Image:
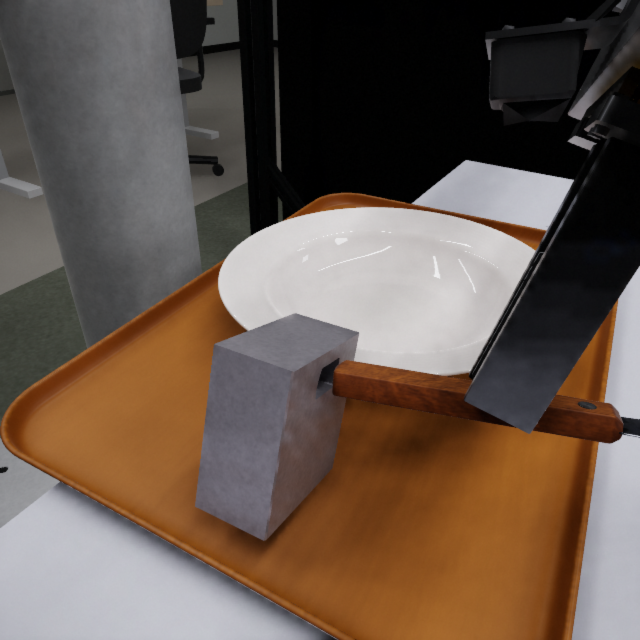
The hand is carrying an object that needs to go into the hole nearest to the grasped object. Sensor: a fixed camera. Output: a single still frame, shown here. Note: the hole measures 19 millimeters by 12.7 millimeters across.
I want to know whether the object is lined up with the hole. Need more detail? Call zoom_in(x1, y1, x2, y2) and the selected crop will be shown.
zoom_in(240, 290, 460, 510)
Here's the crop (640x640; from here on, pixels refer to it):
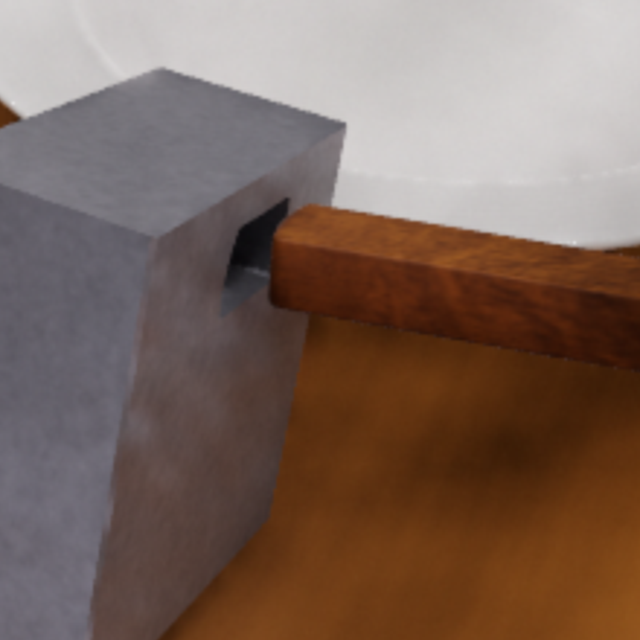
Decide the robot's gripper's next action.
Swing the object's rear end 9° toward the bottom of the picture and 4° to the near side, pivoting on its leading end. Twist it 2° clockwise, as seen from its rear end. Move the object 2 mm toward the bottom of the picture. Then slide it straight in.
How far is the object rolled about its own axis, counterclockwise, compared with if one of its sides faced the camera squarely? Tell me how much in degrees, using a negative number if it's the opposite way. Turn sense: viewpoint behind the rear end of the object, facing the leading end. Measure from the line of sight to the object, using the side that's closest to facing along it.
23
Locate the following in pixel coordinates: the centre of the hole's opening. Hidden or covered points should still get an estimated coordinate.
(255, 256)
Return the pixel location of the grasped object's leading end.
(278, 252)
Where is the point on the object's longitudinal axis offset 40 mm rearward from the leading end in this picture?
(584, 305)
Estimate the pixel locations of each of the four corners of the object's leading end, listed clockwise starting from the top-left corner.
(296, 200), (292, 264), (259, 307), (263, 238)
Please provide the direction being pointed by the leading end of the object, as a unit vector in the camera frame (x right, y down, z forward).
[-0.95, -0.13, 0.29]
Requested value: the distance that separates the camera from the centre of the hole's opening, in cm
20.8 cm
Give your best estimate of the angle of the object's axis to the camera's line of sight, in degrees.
76°
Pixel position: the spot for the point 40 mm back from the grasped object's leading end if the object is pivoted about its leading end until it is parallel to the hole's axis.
(571, 351)
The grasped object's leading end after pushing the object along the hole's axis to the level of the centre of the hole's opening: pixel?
(256, 244)
